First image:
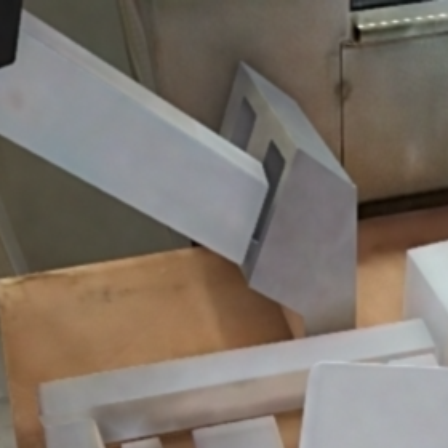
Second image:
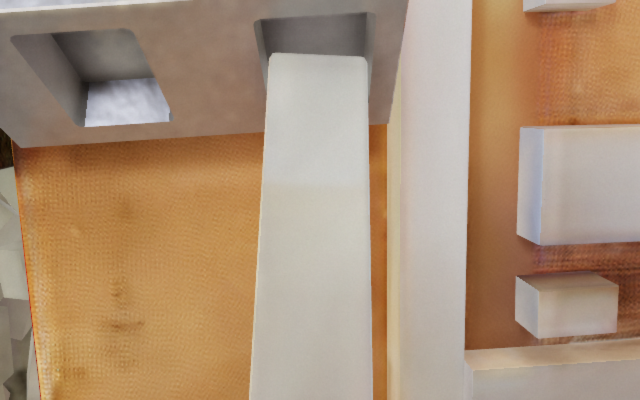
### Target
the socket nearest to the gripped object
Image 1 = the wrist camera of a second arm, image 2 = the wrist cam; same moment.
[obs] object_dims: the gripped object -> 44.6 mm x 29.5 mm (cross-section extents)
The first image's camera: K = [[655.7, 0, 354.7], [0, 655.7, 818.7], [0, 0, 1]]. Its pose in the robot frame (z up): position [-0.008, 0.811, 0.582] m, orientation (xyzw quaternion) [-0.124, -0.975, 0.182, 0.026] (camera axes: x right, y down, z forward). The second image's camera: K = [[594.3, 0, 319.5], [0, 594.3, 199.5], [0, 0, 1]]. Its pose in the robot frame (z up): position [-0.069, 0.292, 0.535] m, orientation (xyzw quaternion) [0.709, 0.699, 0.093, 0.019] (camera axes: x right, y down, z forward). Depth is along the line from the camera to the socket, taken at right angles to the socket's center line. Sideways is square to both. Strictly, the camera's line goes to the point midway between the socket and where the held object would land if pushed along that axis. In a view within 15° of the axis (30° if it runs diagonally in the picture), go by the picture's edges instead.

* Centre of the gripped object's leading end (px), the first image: (252, 216)
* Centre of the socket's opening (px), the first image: (261, 199)
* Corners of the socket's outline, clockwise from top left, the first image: (271, 137), (286, 161), (252, 258), (239, 232)
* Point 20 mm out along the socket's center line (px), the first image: (231, 180)
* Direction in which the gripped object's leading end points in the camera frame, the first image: [0.84, 0.06, 0.54]
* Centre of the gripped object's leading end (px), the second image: (315, 92)
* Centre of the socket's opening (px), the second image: (317, 69)
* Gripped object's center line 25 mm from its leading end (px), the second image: (313, 160)
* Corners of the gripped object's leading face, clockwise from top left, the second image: (269, 49), (367, 54), (352, 127), (272, 123)
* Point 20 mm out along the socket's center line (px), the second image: (321, 123)
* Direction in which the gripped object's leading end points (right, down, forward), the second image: [0.02, -0.93, 0.38]
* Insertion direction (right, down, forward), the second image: [-0.06, -0.91, 0.40]
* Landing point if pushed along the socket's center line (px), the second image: (315, 88)
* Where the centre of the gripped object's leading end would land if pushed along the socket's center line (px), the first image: (254, 218)
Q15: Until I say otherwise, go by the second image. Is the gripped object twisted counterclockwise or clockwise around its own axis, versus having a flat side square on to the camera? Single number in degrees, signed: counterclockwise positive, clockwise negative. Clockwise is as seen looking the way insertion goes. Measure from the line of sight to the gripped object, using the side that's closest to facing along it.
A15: -2
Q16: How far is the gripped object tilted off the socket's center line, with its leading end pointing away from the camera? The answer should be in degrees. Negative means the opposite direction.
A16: -1
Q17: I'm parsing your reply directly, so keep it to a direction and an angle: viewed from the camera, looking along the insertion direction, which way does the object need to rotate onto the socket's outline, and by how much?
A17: counterclockwise 5°
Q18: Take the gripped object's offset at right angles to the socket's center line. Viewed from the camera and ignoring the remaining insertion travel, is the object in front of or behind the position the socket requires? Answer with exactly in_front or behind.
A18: behind
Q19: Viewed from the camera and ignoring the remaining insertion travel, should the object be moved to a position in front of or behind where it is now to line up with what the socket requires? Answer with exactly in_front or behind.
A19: in_front
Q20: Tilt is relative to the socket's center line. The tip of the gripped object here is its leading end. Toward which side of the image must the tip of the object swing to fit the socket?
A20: Left
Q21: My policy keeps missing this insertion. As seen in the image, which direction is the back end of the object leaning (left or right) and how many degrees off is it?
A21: Left, 4 degrees
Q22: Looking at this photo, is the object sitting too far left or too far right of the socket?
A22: It's sitting too far left.
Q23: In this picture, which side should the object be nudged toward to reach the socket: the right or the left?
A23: It should be nudged toward the right.
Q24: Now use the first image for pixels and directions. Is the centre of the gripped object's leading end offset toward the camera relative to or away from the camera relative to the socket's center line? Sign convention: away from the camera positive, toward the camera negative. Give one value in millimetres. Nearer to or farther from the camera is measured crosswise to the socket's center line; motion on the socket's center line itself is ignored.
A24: 3
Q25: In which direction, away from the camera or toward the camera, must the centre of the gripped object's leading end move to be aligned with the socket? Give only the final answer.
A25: Toward
